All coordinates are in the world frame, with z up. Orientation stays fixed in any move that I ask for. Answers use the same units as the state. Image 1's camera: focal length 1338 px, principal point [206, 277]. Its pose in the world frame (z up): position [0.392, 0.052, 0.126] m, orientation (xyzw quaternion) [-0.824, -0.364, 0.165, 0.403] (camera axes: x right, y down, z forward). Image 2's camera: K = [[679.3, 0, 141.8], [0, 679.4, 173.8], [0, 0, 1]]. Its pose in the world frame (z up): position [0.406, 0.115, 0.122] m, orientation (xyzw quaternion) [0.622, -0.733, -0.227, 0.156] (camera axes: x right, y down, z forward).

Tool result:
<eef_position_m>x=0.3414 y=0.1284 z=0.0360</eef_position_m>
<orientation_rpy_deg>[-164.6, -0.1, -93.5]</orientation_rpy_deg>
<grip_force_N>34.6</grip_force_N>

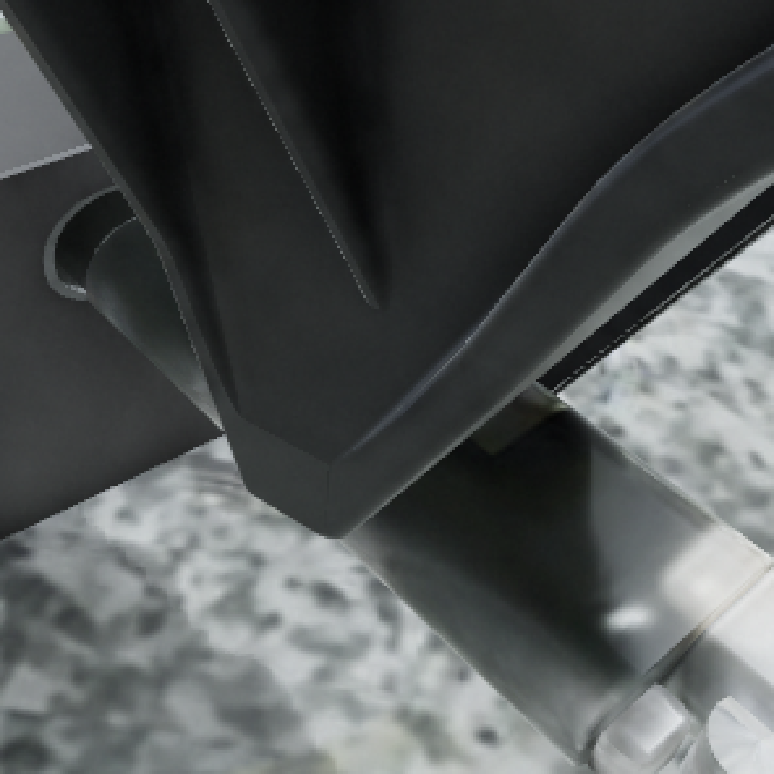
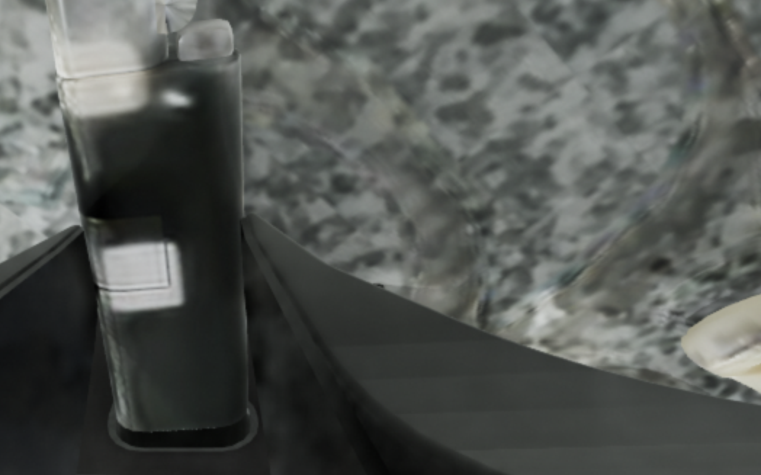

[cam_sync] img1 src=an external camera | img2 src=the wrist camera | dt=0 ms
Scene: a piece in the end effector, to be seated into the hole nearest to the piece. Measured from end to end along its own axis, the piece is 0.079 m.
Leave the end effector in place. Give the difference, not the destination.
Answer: x=0.0000 y=0.0000 z=0.0000
